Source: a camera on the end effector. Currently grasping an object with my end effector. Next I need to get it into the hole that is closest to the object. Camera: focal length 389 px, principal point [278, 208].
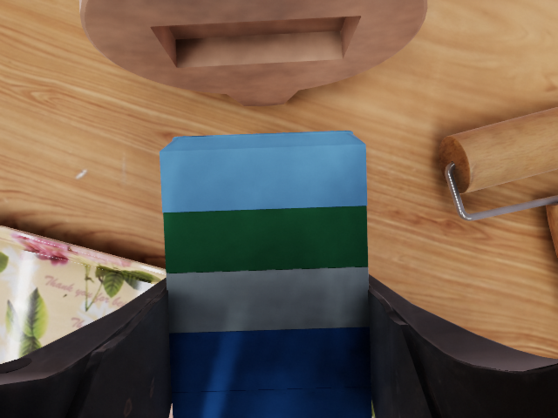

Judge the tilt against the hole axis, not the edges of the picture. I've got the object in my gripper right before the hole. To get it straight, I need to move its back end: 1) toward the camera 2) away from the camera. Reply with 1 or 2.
1
